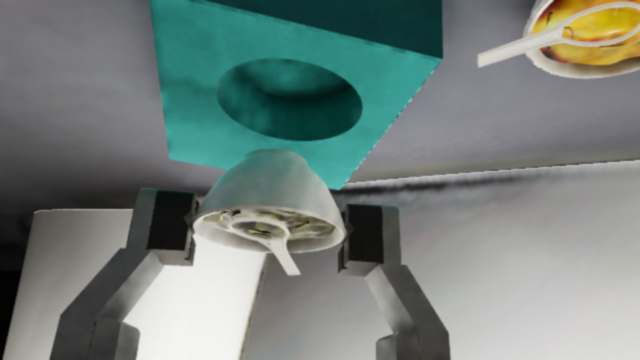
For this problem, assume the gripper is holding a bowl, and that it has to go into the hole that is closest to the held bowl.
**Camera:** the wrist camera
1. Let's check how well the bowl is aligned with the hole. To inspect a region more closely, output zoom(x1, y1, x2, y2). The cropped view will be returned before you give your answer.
zoom(150, 0, 440, 290)
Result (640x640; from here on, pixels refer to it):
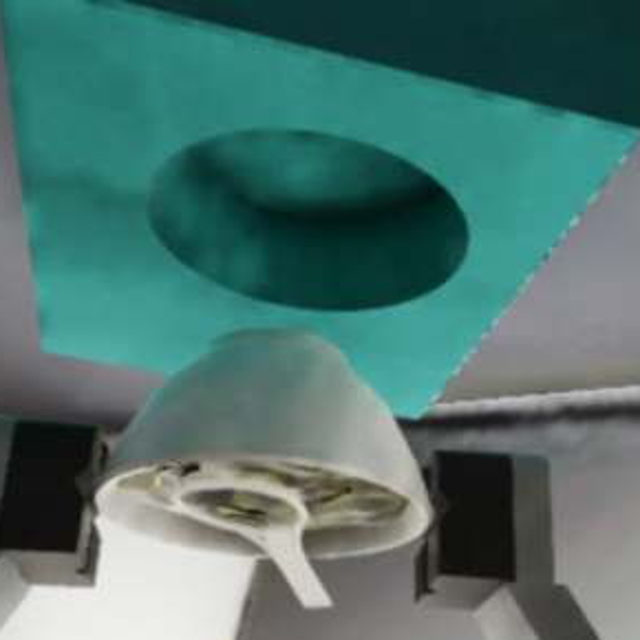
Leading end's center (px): [276, 361]
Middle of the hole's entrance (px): [307, 233]
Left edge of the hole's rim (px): [145, 207]
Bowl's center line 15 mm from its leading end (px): [268, 466]
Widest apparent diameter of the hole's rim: 327 px
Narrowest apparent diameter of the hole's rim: 177 px
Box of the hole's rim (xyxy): [146, 129, 468, 311]
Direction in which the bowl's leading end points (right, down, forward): [0.03, -0.92, 0.40]
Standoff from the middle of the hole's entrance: 14.2 mm
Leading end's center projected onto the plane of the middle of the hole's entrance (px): [289, 270]
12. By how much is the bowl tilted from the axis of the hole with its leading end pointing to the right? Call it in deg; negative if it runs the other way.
-3
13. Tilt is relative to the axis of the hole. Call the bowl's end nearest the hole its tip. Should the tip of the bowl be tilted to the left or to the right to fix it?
The tip should be tilted to the right.
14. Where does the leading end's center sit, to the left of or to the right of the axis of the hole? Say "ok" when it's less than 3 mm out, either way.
ok
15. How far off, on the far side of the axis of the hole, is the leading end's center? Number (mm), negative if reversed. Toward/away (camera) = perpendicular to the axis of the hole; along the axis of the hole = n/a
10.4
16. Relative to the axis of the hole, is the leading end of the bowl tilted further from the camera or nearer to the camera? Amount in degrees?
0°
